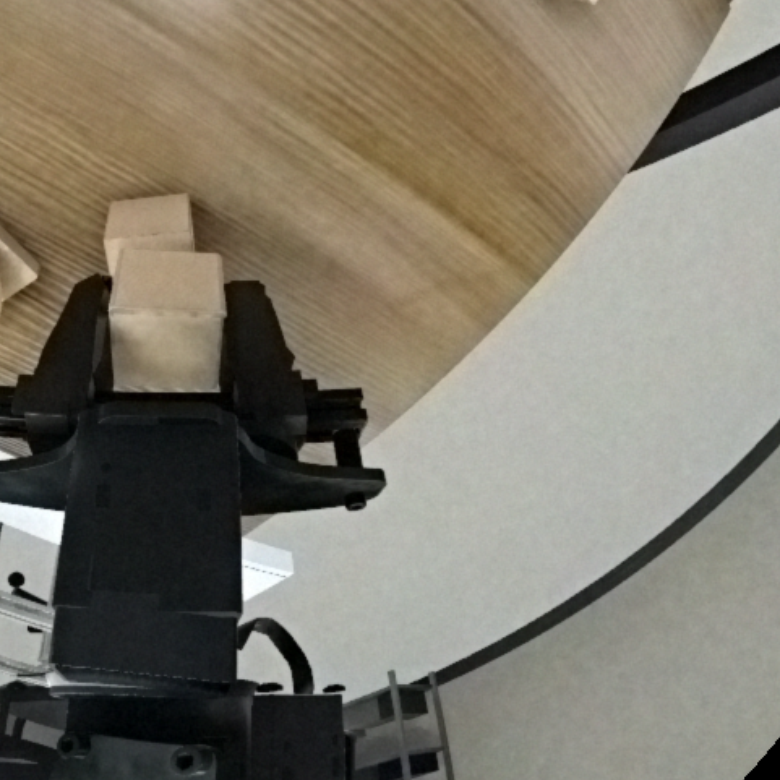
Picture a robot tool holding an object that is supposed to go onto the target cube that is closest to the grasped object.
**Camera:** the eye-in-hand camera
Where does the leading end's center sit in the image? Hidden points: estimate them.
[168, 291]
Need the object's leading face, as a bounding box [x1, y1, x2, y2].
[117, 246, 223, 331]
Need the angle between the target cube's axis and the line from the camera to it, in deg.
33°
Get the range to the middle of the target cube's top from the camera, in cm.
20.3 cm
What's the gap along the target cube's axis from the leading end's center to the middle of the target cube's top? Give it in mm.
21.1 mm
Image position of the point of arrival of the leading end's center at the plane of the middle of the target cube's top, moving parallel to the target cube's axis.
[168, 255]
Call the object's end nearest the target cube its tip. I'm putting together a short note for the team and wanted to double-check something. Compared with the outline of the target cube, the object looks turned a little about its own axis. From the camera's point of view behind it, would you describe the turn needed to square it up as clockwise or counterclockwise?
Counterclockwise
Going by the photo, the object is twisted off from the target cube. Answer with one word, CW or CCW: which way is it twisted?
CW
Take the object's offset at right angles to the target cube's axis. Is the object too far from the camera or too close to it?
Too close to the camera, by 6.3 mm.
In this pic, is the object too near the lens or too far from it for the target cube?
Too near
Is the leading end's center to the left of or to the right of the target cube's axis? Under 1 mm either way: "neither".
right
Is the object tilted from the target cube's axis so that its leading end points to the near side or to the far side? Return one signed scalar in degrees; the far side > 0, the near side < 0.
-1
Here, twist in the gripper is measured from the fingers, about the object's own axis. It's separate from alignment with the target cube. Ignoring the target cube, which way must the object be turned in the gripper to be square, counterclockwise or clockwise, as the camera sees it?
It must be turned counterclockwise in the gripper.
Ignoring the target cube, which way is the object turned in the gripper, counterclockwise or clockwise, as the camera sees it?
It's turned clockwise in the gripper.
